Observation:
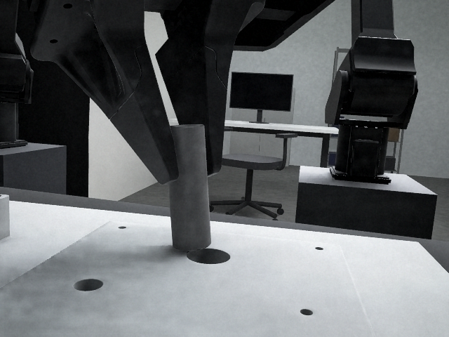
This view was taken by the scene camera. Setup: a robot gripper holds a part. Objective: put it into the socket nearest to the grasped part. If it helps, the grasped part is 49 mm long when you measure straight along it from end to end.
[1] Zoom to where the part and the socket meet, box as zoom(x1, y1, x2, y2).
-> zoom(110, 80, 350, 320)
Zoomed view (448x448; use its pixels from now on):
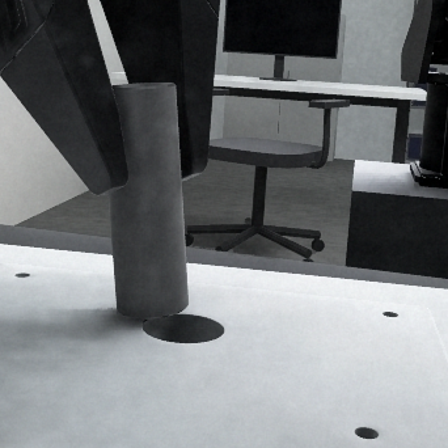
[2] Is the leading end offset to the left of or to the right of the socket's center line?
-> Left
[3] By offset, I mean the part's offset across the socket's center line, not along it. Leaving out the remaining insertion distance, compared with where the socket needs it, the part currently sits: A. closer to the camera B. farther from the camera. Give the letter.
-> B
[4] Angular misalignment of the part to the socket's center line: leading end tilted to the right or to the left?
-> Right
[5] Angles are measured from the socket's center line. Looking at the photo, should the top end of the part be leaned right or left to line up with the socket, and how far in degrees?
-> Right, 7°
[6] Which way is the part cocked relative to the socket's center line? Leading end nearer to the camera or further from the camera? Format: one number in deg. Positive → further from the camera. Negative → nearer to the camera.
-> 0
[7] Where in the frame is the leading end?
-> (153, 307)
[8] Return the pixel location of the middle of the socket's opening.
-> (183, 327)
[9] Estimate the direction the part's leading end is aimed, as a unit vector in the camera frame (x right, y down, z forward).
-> [0.05, 0.99, 0.16]
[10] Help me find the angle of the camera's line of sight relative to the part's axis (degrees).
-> 71 degrees
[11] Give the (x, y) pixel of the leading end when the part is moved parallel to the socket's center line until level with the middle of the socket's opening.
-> (152, 313)
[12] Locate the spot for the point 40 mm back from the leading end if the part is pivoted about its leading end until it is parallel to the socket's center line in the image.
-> (162, 127)
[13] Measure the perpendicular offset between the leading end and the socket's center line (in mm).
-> 10.5 mm
